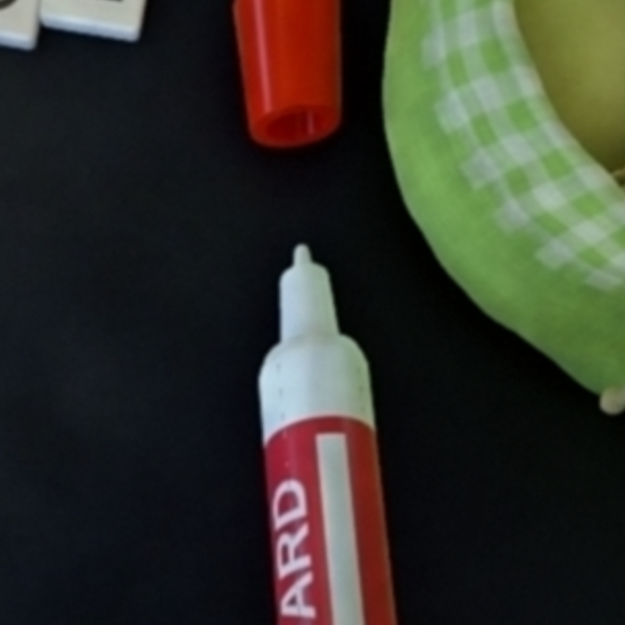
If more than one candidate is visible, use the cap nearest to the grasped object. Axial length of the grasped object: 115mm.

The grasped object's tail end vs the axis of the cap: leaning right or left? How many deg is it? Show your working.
Leading end at x=301, y=247
50 mm back along its center line: x=326, y=511
If it were straight, that would be at x=322, y=538
The difference has a component of 5.3 px right
At about 6.07 px/mm, that's 5.3 / 6.07 = 0.9 mm
Its tail end leans asin(0.9 / 50) = 1° that way, so its leading end points left
Answer: right, 1°

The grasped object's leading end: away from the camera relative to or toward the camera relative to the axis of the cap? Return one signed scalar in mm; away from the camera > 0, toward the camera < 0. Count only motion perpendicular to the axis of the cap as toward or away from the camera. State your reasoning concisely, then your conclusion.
Leading end at x=301, y=247, cap at x=295, y=126
Gap along the axis ≈ 24.2 mm
Pushed straight in, it lands at x=290, y=104
Its miss has a component of 23.3 px toward the camera
Scale that way ≈ 2.67 px/mm
Offset = 23.3 / 2.67 = 8.7 mm
Answer: -8.7

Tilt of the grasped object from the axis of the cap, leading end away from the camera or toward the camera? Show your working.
If it were straight, the grasped object would be seen about 71° from end-on
It's seen about 52° from end-on
Its tail end leans 71 - 52 = 19° toward the camera, so its leading end points away from the camera
Answer: away
